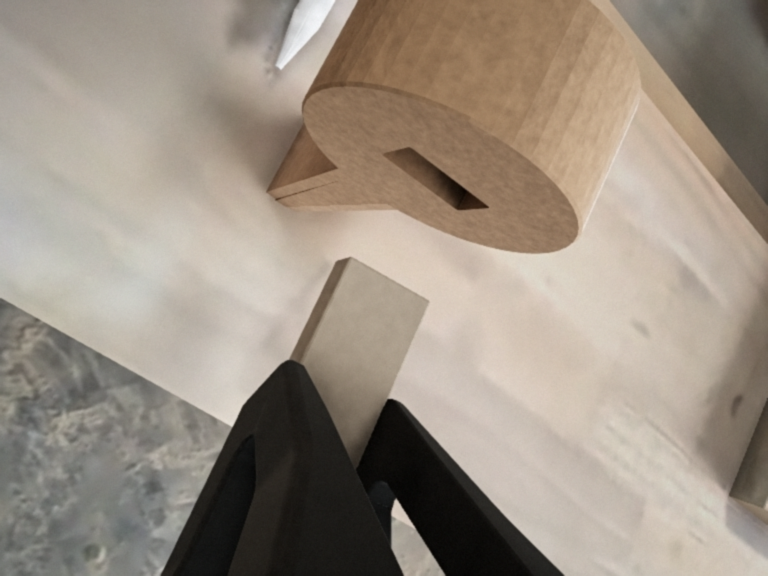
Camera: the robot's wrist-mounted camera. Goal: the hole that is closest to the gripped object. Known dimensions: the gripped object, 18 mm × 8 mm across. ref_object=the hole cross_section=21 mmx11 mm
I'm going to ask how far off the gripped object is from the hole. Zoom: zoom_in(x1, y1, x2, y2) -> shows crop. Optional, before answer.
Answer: zoom_in(180, 80, 560, 460)
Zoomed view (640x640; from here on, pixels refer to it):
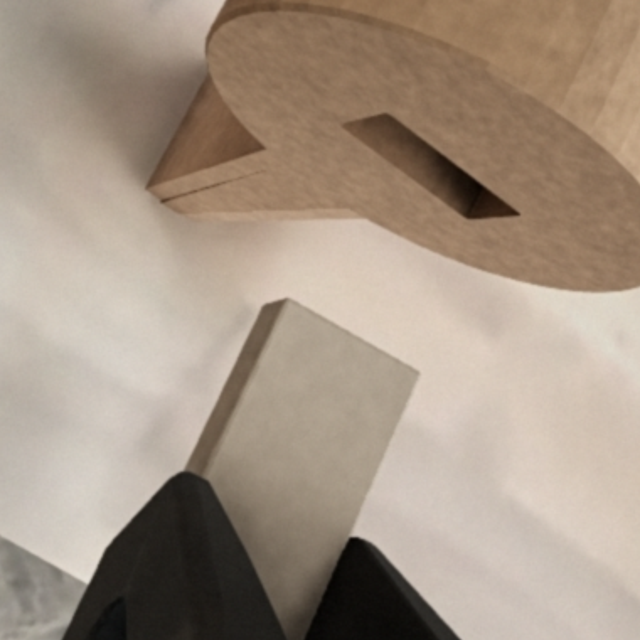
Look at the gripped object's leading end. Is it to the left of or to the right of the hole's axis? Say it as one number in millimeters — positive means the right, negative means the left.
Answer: -0.4
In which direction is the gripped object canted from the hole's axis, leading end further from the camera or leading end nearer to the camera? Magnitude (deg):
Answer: Further, 3 degrees
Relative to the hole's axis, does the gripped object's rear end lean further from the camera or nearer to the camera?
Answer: Nearer
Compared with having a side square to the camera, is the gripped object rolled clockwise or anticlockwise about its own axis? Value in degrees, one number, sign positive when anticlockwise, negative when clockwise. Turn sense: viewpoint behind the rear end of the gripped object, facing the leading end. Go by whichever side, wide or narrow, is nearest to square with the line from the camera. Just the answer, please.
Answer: -19
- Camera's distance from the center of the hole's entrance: 13.1 cm
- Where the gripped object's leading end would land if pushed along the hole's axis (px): (426, 169)
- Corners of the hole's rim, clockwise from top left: (337, 124), (387, 112), (522, 215), (467, 219)
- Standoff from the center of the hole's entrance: 22.0 mm
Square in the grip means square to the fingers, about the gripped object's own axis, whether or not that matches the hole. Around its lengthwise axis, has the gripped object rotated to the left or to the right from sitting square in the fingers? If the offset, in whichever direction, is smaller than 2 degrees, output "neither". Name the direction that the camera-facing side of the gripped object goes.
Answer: Left
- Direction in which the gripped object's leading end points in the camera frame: [0.40, -0.89, 0.23]
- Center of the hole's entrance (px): (430, 170)
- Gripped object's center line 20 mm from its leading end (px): (267, 502)
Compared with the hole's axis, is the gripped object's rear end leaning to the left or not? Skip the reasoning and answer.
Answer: No
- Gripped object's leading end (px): (343, 337)
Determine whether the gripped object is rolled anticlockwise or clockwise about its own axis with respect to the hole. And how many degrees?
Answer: Anticlockwise, 8 degrees
